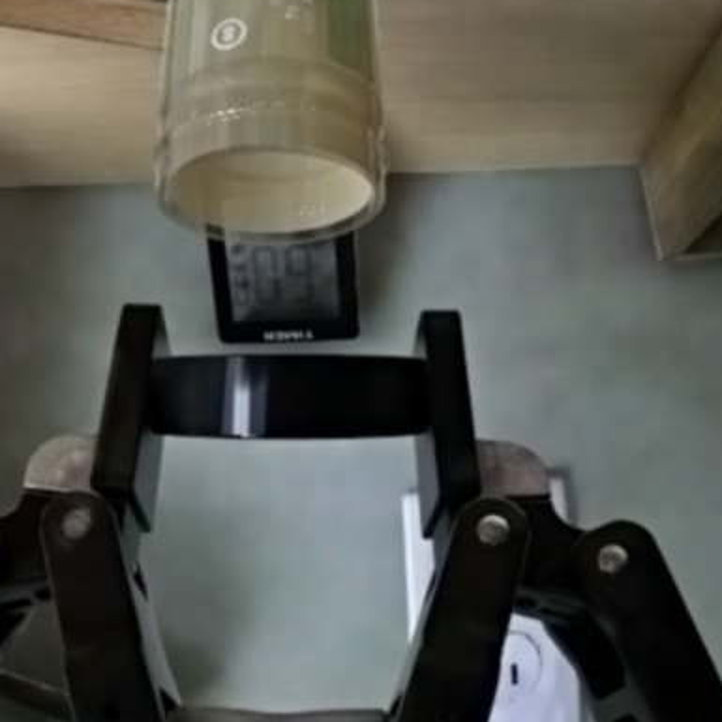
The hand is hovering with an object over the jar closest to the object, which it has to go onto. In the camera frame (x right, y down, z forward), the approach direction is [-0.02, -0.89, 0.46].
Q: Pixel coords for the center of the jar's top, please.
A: [270, 202]
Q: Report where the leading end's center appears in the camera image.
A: [289, 363]
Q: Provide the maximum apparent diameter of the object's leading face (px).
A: 279
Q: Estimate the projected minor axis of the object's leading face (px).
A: 18
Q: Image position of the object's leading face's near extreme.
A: [290, 353]
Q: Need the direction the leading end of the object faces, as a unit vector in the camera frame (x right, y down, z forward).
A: [-0.01, -0.96, 0.29]
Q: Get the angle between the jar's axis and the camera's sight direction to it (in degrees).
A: 65
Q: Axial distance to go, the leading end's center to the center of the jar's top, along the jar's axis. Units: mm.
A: 32.9 mm
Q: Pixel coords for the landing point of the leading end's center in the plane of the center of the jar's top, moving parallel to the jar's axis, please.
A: [287, 199]
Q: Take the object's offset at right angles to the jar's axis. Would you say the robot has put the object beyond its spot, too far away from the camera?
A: No
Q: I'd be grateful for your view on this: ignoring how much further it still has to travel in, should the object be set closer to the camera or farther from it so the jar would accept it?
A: farther
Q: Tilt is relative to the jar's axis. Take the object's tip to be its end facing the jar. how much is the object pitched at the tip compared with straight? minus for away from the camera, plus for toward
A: +10°
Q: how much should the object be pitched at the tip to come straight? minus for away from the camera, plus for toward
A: -10°
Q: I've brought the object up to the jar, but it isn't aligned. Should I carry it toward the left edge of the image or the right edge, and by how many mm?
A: The left edge, 3.4 mm
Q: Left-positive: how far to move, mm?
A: 3.4 mm
